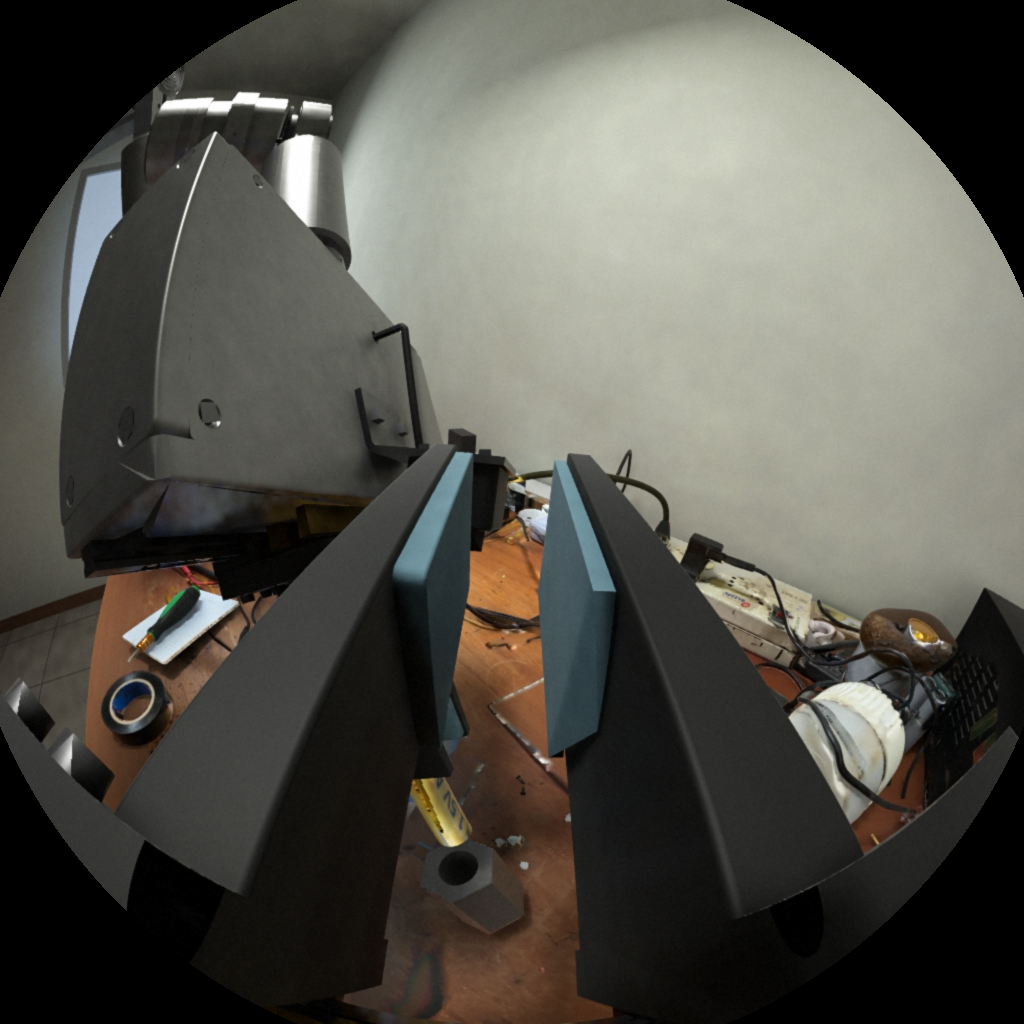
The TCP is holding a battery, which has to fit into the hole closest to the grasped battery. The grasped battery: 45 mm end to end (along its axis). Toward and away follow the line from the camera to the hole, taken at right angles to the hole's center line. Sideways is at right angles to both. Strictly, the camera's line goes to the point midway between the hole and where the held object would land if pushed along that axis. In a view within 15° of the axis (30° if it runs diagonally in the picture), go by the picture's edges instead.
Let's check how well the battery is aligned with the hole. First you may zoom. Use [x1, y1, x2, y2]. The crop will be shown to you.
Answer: [390, 760, 550, 920]
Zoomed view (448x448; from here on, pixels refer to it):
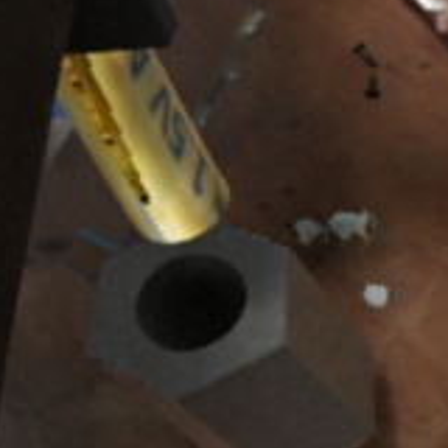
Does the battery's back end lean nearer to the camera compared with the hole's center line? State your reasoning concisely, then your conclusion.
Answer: If it were straight, the battery would be seen about 40° from end-on
It's seen about 50° from end-on
Its back end leans 50 - 40 = 10° further from the camera, so its leading end points nearer to the camera
=> No
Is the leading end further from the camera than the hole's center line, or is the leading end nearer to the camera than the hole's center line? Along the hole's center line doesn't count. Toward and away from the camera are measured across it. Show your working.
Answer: Leading end at (179, 208), hole at (187, 302)
Gap along the axis ≈ 28.2 mm
Pushed straight in, it lands at (255, 298)
Its miss has a component of 35.2 px nearer to the camera
Scale that way ≈ 5.22 px/mm
Offset = 35.2 / 5.22 = 6.7 mm
=> Nearer
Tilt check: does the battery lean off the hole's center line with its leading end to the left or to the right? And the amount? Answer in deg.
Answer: Left, 6°
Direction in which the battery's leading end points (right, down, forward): [0.31, 0.95, -0.03]
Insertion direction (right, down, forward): [0.30, 0.94, 0.16]
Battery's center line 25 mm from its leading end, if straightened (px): (98, 103)
